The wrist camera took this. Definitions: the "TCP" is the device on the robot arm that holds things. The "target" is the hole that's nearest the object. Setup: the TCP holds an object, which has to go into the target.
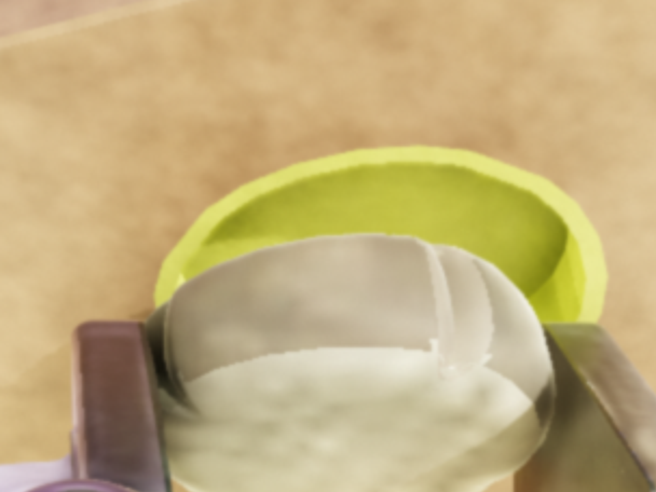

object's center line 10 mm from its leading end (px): x=337, y=404
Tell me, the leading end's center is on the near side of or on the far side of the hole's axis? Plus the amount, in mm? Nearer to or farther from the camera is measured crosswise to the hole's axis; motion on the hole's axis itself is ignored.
near side, 3.2 mm
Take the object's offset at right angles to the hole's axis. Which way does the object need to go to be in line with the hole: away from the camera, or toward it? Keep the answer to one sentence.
It needs to go away from the camera.
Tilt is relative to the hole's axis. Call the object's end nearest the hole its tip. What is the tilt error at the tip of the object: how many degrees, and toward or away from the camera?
12° toward the camera
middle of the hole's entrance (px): x=376, y=302
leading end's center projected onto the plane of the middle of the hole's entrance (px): x=325, y=284
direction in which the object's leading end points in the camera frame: [0.00, -0.82, 0.58]
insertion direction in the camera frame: [0.06, -0.68, 0.73]
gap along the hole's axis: 5.2 mm
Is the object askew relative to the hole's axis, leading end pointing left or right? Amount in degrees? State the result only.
left, 1 deg
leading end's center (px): x=327, y=319
